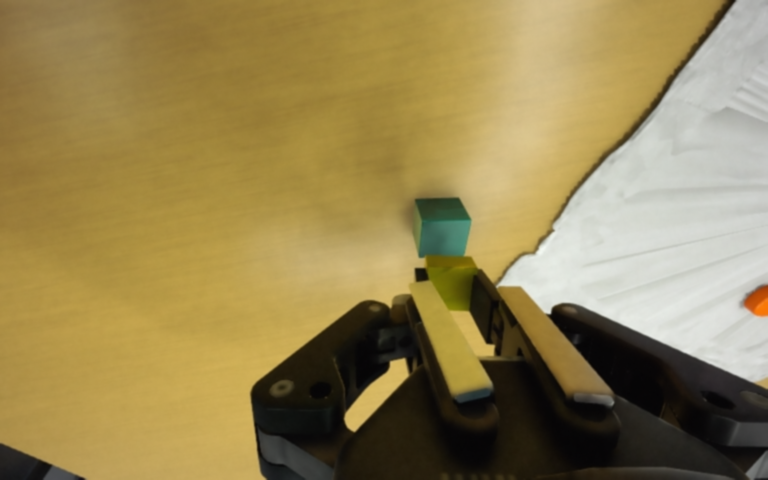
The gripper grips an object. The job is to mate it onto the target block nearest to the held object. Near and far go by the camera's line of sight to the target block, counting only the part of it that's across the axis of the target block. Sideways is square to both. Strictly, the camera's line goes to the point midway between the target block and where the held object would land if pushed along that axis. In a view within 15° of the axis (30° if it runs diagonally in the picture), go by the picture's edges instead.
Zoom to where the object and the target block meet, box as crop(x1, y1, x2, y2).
crop(370, 200, 500, 330)
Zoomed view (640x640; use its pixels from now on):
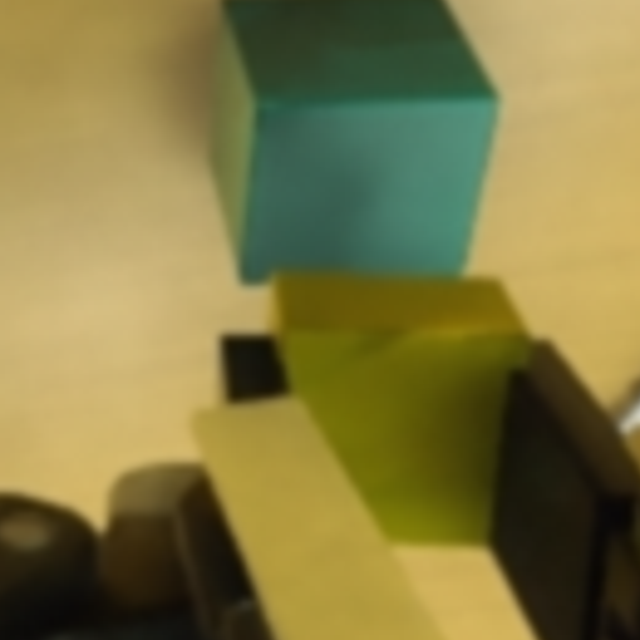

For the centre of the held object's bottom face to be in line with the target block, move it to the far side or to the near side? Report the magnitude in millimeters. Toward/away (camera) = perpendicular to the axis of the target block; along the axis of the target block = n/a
8.6 mm to the near side

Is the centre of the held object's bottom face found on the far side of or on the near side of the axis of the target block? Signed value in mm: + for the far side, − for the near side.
8.6

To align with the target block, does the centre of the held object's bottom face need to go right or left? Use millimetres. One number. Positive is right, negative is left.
6.2

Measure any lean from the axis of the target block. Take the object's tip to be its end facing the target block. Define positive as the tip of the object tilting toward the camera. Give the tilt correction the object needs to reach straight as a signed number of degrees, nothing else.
17.0

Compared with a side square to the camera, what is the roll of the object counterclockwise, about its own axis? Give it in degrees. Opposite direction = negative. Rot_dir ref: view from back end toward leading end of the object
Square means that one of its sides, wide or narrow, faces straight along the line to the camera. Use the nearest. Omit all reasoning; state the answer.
-20.3

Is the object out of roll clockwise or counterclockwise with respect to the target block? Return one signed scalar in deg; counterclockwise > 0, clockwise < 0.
-1.0
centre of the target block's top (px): [366, 196]
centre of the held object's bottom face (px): [375, 376]
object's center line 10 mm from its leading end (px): [388, 419]
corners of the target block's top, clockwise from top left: [255, 105], [504, 96], [465, 278], [238, 288]
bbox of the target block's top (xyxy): [238, 96, 504, 288]
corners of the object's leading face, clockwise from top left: [271, 268], [501, 276], [474, 479], [256, 470]

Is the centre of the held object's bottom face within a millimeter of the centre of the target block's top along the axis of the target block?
no
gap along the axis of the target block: 20.6 mm
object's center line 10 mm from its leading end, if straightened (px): [397, 439]
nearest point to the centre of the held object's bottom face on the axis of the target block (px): [409, 306]
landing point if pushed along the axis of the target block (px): [336, 263]
